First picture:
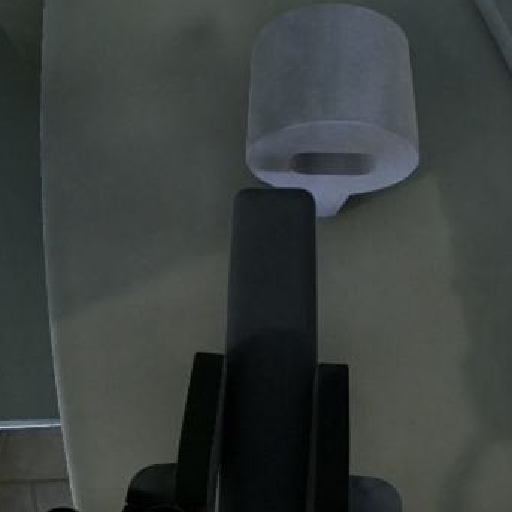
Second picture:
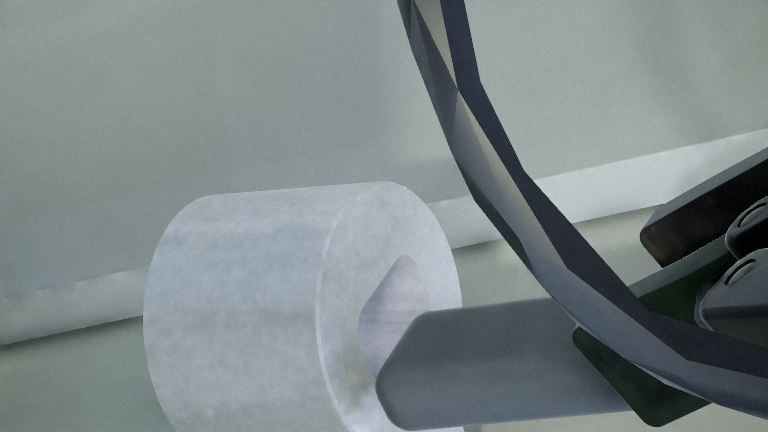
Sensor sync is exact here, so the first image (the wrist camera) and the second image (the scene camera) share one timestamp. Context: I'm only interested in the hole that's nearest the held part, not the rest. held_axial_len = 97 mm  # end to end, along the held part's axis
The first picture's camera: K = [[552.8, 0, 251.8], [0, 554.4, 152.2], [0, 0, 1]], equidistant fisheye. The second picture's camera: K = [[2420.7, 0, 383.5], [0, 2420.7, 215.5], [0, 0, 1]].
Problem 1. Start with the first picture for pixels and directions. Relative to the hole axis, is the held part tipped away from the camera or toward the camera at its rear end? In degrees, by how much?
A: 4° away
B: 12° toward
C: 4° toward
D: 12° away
C
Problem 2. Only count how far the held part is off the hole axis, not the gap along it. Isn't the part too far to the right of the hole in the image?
No
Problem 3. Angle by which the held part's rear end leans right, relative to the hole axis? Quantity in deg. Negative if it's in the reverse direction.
+1
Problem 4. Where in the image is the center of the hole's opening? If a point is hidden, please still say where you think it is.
[333, 164]
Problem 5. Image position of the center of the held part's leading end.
[274, 191]
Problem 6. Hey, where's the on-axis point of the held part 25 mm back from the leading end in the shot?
[272, 275]
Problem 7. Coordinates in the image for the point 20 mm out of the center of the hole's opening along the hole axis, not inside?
[333, 229]
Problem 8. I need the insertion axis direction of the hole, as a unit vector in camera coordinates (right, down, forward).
[0.05, -0.90, 0.43]
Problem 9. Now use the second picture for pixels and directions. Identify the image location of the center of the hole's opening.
[394, 318]
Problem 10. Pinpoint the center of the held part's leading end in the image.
[398, 372]
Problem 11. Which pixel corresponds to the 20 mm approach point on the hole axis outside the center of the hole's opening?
[487, 314]
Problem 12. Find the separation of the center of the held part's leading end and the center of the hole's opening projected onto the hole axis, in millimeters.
9.1 mm
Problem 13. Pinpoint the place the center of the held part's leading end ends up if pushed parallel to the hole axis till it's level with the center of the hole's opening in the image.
[356, 374]
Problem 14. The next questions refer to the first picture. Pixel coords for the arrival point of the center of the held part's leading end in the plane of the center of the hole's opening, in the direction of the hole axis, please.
[275, 162]
